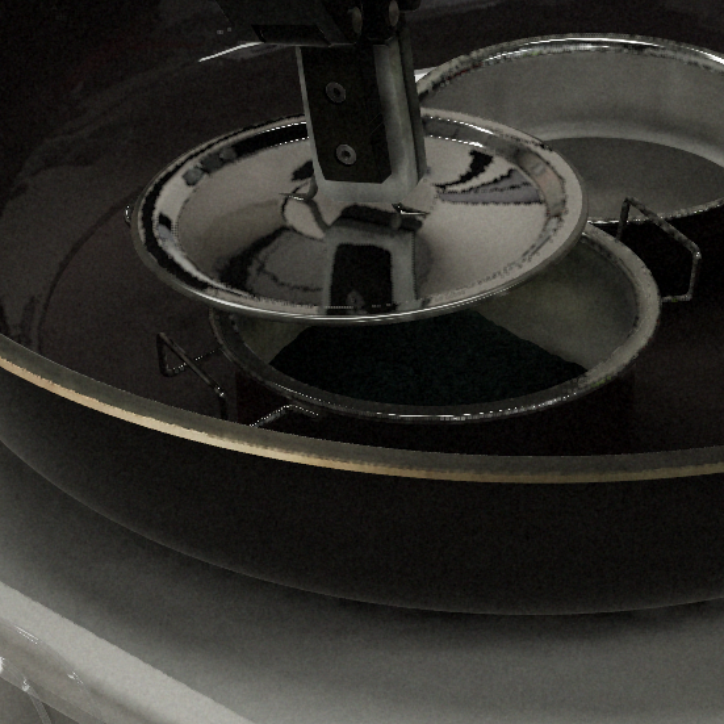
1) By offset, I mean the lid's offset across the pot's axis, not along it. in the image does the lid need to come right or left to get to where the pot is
right

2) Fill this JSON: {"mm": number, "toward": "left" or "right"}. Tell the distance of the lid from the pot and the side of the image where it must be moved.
{"mm": 16.0, "toward": "right"}

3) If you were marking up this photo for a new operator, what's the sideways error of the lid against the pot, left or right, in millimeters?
Left, 16.0 mm

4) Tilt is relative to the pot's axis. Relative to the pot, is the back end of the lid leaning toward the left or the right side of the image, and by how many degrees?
Toward the left side, 2 degrees

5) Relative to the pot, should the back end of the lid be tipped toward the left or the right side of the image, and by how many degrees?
Toward the right side, 2 degrees
